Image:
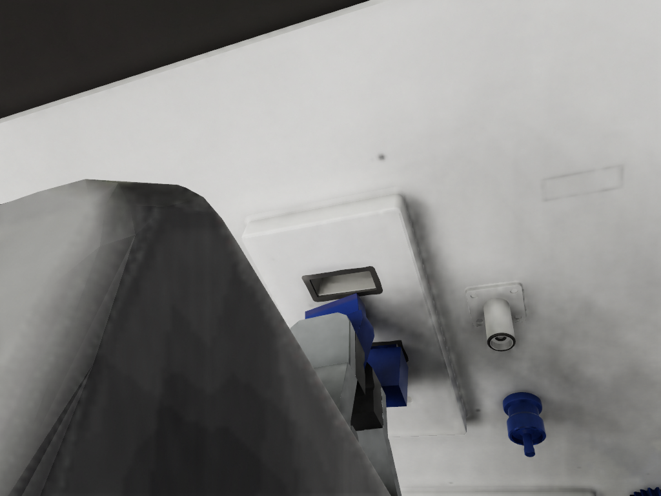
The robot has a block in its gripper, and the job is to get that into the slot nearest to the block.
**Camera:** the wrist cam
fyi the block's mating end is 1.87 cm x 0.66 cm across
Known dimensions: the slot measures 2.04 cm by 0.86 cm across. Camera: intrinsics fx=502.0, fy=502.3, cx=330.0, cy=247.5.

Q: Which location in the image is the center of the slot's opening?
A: [342, 284]
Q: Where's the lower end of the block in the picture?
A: [334, 308]
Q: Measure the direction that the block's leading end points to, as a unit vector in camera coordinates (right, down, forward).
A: [-0.04, -0.65, 0.76]
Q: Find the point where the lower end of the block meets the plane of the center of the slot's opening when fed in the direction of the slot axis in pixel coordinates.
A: [336, 301]
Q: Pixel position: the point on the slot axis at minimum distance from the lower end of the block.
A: [341, 291]
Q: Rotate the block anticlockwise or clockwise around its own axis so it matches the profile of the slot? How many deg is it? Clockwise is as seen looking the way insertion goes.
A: clockwise, 7.0°
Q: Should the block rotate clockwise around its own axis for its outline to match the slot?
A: yes
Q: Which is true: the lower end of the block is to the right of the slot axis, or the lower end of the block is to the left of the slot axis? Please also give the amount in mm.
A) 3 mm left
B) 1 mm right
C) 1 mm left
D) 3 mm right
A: C
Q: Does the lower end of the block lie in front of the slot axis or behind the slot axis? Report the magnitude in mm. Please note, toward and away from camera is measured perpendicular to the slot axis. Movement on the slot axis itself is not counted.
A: behind, 8 mm
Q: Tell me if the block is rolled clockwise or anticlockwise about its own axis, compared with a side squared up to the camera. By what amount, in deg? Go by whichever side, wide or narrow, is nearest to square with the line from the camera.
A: anticlockwise, 22.9°
